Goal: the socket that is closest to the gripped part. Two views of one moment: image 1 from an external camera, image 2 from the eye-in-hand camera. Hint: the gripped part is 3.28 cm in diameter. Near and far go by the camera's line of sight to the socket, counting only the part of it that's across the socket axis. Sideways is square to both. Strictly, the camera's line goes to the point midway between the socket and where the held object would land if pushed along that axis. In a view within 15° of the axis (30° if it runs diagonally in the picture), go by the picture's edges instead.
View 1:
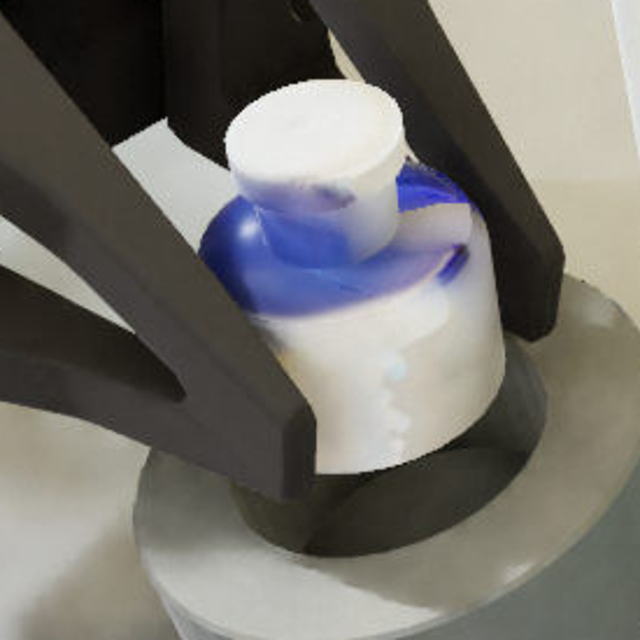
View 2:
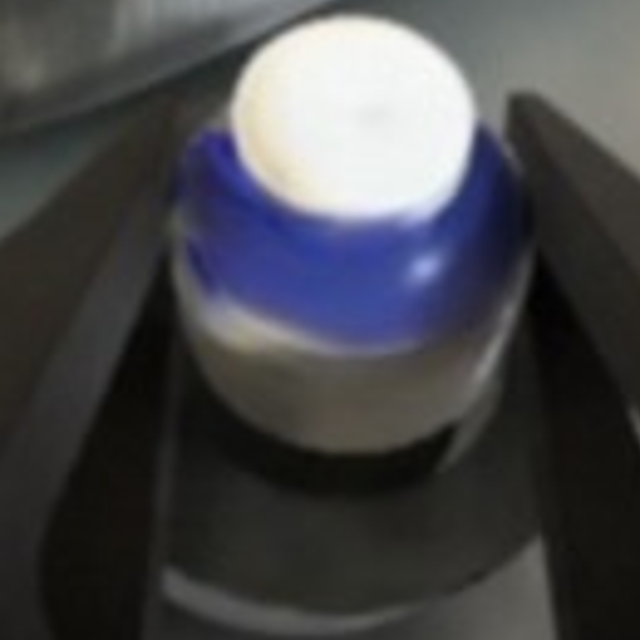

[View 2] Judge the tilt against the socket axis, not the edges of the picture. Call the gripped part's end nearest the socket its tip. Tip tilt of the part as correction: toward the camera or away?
As correction, the tip should be tilted 2.3° away from the camera.
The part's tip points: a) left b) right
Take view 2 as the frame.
b
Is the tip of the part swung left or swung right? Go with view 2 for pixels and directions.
It's swung right.
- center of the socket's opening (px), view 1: (386, 436)
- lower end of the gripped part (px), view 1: (360, 374)
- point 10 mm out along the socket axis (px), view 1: (358, 371)
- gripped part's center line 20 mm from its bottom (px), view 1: (329, 231)
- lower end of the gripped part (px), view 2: (348, 299)
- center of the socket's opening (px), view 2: (335, 327)
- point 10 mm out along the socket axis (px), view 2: (350, 295)
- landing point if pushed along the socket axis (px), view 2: (334, 328)
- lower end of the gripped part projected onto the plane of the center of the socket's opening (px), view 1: (386, 435)
